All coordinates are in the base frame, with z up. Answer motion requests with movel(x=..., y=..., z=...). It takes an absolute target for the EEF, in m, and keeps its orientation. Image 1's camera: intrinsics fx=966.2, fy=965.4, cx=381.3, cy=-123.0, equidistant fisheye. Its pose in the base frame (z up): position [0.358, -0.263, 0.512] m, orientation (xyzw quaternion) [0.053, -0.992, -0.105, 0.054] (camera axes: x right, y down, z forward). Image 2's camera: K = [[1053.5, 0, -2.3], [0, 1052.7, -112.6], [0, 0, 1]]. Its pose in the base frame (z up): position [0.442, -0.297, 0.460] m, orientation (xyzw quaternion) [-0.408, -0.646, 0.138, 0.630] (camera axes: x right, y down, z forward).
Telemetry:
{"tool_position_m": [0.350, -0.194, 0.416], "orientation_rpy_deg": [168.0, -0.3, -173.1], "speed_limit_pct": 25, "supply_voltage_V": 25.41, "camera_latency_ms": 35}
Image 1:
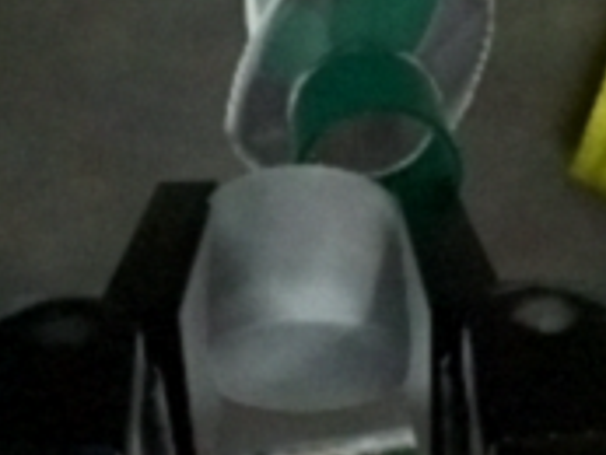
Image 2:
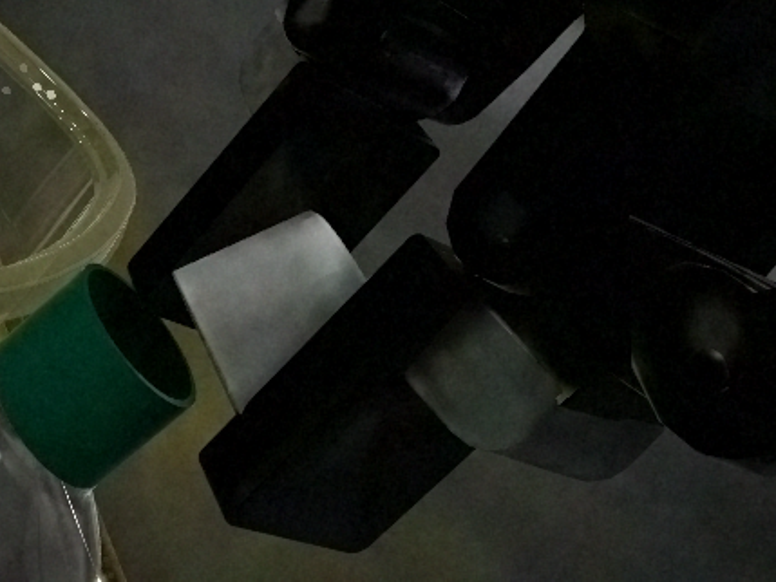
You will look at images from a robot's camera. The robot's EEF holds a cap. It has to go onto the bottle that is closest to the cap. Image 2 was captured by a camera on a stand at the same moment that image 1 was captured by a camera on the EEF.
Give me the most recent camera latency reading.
35 ms
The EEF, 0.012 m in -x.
movel(x=0.338, y=-0.194, z=0.416)
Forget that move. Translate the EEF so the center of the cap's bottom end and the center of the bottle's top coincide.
movel(x=0.341, y=-0.197, z=0.410)
